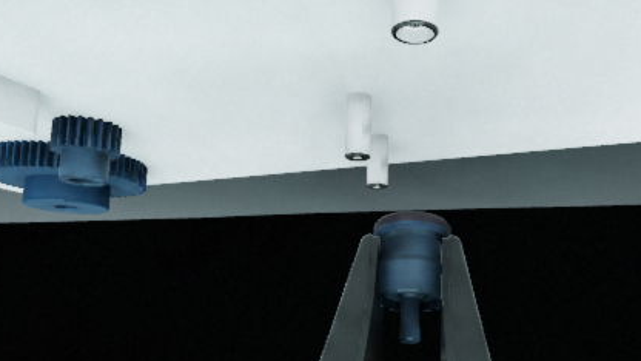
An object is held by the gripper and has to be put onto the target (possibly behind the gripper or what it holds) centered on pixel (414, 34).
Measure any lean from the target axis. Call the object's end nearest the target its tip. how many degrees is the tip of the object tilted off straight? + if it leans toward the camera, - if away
-16°
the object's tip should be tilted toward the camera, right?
yes
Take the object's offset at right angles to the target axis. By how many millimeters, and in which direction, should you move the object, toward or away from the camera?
9.7 mm toward the camera
